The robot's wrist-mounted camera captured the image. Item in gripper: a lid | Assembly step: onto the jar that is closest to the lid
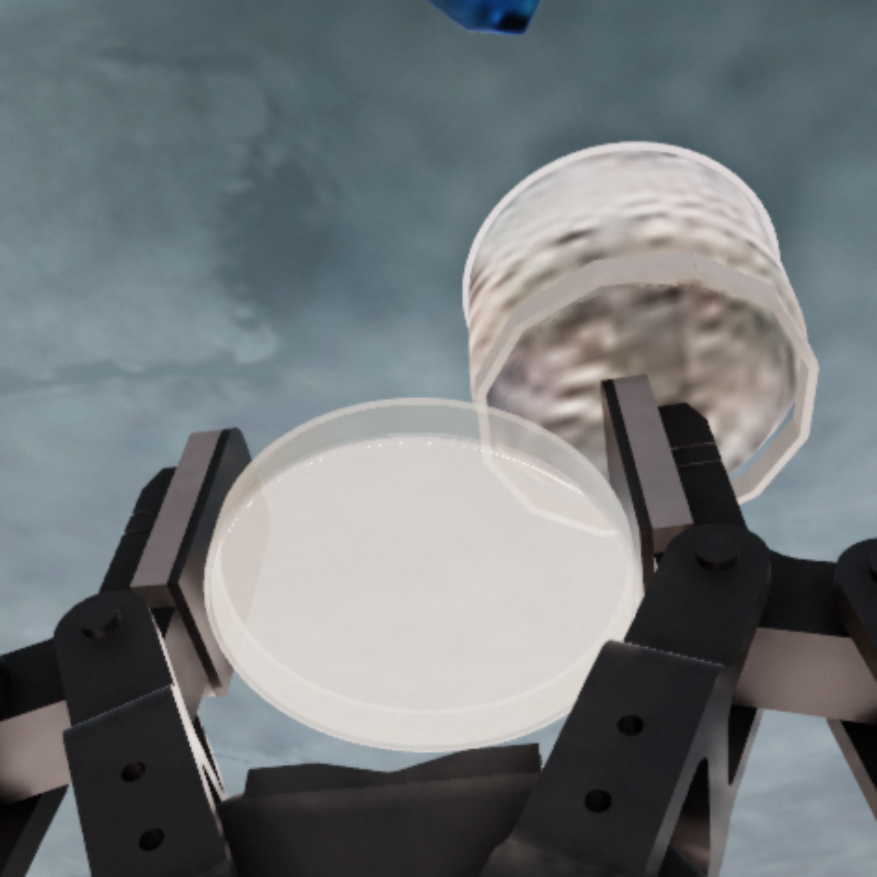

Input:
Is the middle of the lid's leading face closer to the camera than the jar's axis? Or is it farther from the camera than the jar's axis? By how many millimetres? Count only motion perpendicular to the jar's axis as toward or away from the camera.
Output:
3.2 mm farther
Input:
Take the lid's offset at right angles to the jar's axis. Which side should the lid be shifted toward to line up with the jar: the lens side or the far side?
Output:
the lens side
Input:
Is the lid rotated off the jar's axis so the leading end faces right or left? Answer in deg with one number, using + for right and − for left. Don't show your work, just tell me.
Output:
-0.1
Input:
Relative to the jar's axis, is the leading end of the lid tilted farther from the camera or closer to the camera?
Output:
Farther
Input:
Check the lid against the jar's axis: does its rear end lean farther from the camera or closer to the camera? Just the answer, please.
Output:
Closer
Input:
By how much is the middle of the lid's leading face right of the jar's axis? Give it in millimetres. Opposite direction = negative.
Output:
-34.1
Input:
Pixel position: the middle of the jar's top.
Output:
(644, 416)
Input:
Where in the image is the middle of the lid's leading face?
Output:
(423, 574)
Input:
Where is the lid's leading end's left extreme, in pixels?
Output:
(219, 590)
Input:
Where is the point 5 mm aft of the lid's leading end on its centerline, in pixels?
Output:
(422, 598)
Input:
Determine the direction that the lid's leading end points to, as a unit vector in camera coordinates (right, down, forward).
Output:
[0.02, -0.61, 0.79]
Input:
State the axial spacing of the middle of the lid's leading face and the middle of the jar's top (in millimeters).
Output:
26.6
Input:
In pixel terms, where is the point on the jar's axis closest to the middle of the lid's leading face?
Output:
(669, 538)
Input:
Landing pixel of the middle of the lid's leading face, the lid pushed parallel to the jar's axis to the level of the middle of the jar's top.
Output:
(426, 451)
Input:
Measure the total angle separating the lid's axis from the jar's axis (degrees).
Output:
5.0
